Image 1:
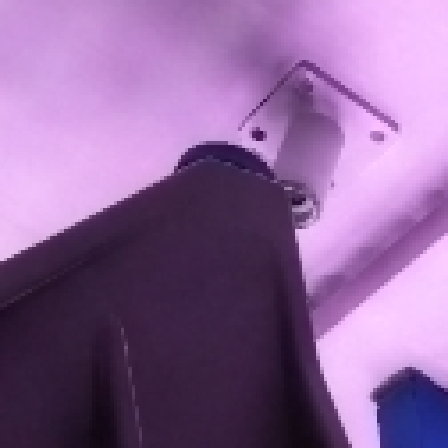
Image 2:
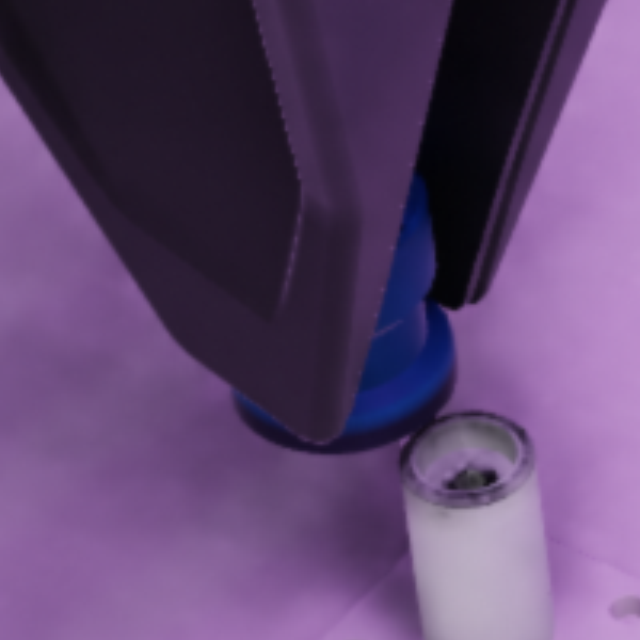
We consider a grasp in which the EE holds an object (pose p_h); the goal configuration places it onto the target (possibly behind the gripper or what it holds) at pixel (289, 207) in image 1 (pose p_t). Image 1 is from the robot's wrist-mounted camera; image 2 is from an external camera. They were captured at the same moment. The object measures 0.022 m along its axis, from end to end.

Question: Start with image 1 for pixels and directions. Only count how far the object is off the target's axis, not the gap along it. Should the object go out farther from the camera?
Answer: Yes

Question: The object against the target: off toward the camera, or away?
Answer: toward the camera

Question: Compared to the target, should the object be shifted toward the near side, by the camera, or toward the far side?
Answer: Toward the far side, 1.9 mm.

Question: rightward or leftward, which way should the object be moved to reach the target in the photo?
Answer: rightward

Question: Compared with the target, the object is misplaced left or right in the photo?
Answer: Left
